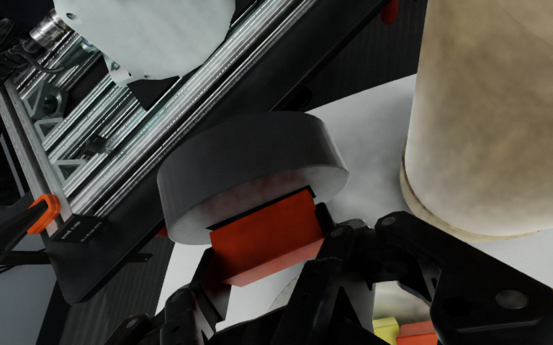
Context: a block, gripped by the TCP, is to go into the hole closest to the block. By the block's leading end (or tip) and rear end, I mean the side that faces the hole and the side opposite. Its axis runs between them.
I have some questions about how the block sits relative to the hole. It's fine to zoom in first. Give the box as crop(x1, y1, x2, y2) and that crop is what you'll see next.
crop(190, 100, 400, 310)
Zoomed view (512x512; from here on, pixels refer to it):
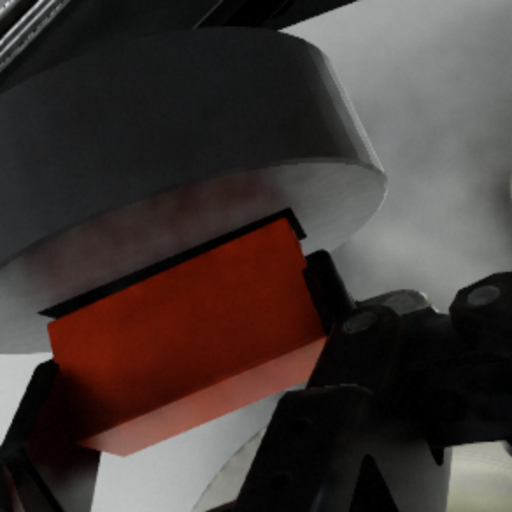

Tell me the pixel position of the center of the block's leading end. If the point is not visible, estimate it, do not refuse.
[182, 288]

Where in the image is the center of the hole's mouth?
[179, 273]

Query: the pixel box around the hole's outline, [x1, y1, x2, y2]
[35, 206, 307, 327]

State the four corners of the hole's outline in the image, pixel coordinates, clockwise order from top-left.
[35, 313], [290, 206], [307, 237], [88, 327]

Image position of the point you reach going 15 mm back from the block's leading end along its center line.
[202, 347]

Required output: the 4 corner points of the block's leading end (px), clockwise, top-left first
[44, 322], [285, 214], [308, 256], [96, 350]

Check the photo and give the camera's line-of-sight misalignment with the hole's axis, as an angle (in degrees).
75

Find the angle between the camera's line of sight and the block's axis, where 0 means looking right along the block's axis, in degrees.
66

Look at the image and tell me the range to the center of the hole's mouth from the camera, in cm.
17.8 cm

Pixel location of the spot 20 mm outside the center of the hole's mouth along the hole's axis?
[206, 353]

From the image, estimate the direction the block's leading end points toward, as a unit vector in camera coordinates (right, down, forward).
[-0.31, -0.80, 0.52]

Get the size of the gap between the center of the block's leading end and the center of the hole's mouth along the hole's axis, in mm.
4.4

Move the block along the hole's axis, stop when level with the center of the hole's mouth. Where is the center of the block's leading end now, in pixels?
[177, 271]

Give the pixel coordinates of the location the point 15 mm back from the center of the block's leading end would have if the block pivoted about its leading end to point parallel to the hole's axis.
[203, 349]

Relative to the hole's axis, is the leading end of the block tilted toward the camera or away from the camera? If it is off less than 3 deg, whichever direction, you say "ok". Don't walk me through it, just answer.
away

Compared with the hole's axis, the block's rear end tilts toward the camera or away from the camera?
toward

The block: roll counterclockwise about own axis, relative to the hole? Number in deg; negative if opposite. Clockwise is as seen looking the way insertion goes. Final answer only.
0

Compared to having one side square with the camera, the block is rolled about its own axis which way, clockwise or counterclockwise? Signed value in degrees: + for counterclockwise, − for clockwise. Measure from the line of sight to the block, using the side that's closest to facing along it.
+13
